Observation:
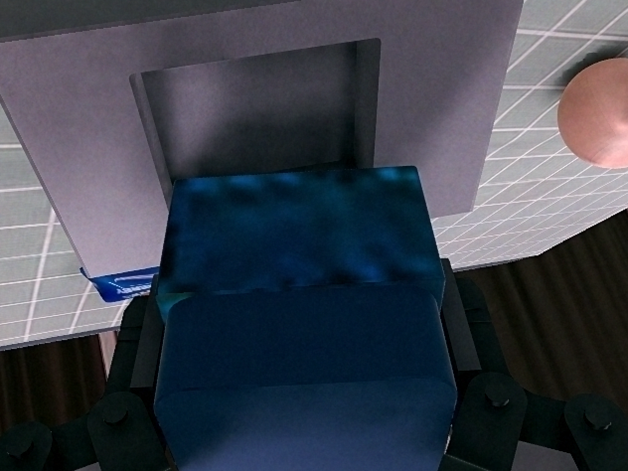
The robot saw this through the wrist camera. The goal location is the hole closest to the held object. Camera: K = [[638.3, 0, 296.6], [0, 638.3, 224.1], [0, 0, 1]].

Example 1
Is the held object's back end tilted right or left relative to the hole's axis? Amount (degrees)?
Left, 8°
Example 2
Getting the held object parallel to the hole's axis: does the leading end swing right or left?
Left
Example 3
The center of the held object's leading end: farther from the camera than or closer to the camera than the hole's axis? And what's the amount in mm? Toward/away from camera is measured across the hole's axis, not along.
Farther, 22.4 mm
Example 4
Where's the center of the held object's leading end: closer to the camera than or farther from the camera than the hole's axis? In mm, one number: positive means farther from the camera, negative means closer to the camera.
+22.4
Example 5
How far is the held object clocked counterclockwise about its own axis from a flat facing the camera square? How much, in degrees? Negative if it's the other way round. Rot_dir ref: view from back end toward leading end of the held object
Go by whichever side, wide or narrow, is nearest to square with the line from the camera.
+1
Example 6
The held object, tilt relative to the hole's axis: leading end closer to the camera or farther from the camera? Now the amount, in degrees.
Farther, 6°
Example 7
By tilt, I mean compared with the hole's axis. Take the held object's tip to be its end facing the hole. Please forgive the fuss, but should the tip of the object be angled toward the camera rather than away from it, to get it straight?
Yes
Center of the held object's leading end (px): x=300, y=255
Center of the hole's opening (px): x=267, y=150
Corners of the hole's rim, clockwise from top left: x=127, y=74, x=381, y=36, x=370, y=206, x=176, y=239
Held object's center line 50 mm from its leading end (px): x=307, y=410
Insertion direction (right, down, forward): [-0.18, -0.74, 0.65]
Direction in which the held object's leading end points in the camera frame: [-0.03, -0.70, 0.72]
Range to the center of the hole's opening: 18.4 cm
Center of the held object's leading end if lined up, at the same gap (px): x=280, y=206
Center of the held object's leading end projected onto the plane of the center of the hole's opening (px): x=287, y=199
